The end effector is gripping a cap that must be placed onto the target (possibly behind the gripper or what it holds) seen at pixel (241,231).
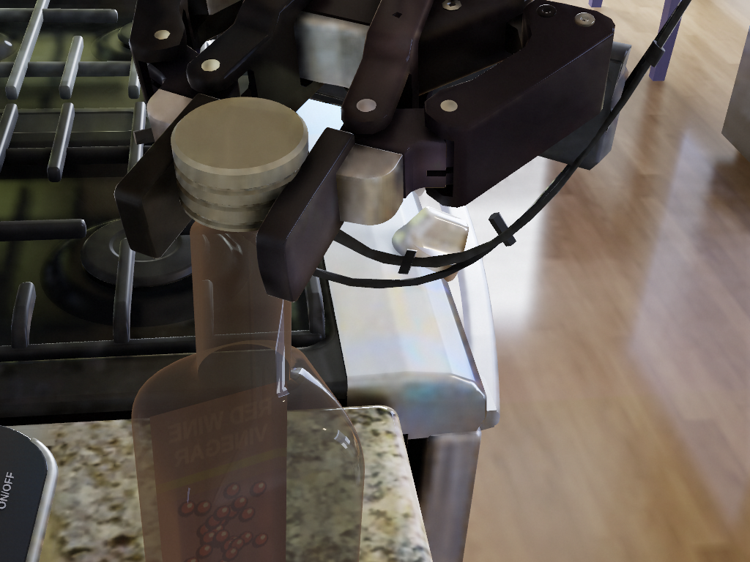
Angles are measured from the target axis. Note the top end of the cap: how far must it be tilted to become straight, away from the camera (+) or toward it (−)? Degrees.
8°
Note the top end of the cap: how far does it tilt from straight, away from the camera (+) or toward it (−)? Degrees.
-8°
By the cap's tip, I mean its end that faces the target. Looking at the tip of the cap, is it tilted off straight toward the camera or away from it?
Away
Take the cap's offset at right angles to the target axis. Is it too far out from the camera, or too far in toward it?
Too far in toward the camera, 2.0 mm.
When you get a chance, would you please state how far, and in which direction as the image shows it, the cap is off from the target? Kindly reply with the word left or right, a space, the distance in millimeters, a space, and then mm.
right 1.1 mm
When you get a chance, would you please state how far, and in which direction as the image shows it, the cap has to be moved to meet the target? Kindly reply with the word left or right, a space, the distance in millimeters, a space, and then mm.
left 1.1 mm
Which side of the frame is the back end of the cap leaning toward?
Left
